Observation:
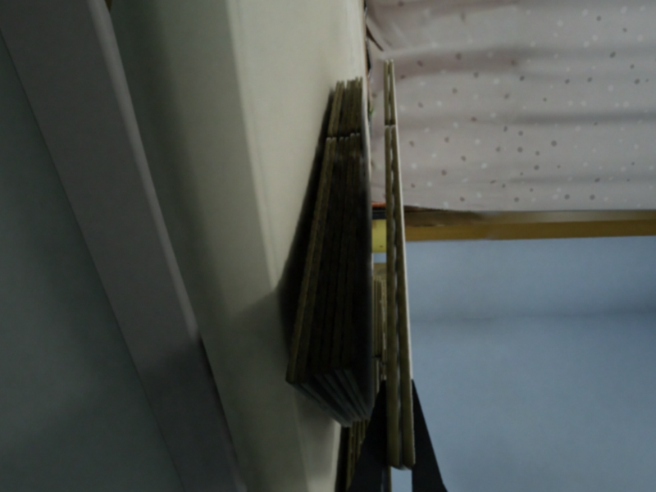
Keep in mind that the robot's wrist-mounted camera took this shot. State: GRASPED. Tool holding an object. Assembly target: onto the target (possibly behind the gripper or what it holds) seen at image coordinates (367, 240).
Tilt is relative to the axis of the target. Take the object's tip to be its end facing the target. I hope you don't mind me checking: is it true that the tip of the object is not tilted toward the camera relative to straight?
Yes
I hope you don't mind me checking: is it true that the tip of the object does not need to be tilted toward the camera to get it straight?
No
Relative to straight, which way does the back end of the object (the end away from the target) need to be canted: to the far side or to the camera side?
Far side
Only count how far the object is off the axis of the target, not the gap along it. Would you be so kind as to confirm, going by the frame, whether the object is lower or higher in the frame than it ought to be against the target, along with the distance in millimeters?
Lower, 8 mm
